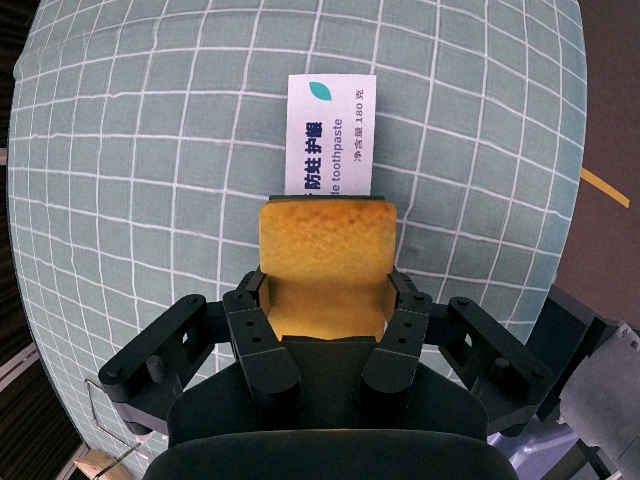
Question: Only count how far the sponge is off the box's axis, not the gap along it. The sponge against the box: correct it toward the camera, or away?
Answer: toward the camera
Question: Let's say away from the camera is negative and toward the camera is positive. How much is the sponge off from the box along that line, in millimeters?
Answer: -10 mm
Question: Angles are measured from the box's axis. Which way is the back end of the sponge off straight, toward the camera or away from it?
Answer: Away from the camera, by 3°.
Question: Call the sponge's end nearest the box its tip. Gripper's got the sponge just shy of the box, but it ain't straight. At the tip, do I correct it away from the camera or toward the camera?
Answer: Away
